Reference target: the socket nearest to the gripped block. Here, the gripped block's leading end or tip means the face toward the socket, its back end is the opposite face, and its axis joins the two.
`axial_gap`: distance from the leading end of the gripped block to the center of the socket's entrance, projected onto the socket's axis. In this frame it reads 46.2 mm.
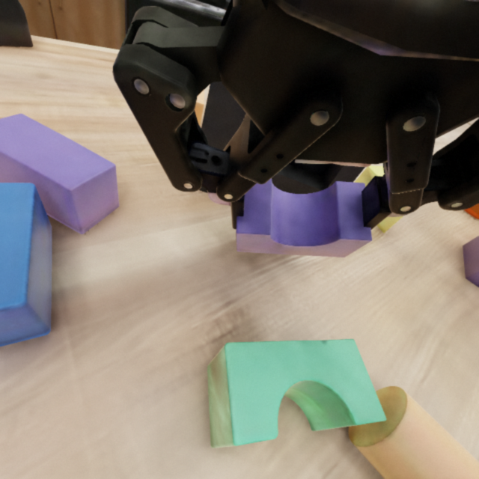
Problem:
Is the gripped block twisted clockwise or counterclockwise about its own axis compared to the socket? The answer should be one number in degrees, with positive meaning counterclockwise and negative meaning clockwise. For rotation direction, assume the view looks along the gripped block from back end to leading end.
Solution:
15
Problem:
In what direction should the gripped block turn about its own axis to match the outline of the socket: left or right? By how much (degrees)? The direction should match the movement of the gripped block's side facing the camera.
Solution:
15° right
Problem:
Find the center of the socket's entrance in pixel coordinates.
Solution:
x=295, y=155
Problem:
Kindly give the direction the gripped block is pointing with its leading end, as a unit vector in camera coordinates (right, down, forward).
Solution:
[0.07, -0.95, 0.31]
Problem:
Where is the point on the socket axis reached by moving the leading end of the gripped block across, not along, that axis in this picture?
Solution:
x=295, y=189
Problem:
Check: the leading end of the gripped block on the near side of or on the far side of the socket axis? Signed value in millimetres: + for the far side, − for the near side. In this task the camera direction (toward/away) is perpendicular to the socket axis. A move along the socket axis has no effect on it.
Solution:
3.7
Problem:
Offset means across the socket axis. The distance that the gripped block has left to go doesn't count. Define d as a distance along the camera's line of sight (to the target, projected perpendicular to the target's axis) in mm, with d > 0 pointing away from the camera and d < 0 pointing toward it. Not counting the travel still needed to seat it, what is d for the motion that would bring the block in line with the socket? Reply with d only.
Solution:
-3.7
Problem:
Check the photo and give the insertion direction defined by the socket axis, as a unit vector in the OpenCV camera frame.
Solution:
[0.15, -0.72, 0.67]
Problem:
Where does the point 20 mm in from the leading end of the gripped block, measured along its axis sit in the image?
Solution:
x=295, y=222
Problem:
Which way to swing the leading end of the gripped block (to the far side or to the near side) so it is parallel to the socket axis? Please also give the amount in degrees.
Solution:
25° to the far side
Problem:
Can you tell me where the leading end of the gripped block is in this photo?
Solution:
x=295, y=194
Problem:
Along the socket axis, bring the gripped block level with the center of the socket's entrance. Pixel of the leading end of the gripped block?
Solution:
x=294, y=159
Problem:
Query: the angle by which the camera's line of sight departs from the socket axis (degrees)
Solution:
28
